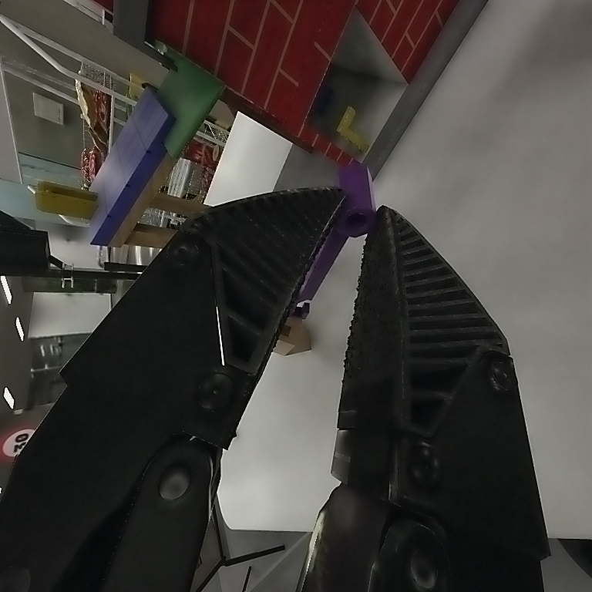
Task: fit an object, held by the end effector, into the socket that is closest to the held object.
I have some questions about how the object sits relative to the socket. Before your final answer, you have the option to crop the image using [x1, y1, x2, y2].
[230, 250, 330, 350]
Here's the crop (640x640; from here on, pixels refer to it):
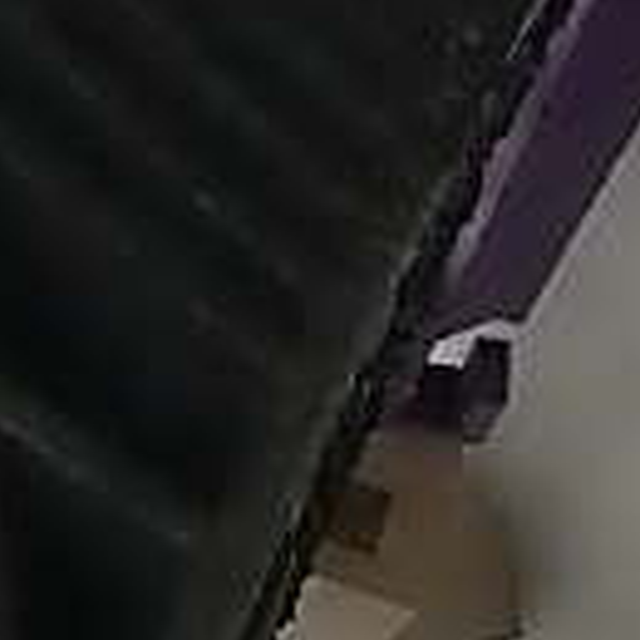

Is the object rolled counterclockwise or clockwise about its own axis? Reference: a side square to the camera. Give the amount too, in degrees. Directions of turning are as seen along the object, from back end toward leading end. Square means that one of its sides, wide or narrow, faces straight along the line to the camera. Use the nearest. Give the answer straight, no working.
Counterclockwise, 21°

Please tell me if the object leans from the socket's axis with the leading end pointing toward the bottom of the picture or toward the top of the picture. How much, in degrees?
Down, 4°

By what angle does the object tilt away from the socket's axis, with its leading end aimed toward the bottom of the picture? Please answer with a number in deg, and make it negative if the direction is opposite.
+4

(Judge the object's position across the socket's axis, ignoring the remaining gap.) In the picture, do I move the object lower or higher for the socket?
Move it lower in the picture.

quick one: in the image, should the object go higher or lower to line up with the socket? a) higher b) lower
b

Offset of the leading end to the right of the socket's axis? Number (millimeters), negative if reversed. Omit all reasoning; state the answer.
+5

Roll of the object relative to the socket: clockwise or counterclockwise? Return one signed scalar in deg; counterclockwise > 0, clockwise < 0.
+11

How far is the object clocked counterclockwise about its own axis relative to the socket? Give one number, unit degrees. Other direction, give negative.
+11

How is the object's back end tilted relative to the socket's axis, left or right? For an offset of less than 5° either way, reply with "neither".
neither

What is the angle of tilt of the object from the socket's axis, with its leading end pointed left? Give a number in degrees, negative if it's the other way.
-1
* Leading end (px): (423, 406)
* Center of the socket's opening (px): (329, 506)
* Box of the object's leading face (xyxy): [358, 366, 485, 447]
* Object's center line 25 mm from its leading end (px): (473, 308)
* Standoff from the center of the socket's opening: 35 mm
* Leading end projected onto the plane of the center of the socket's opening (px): (368, 489)
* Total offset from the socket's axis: 6 mm
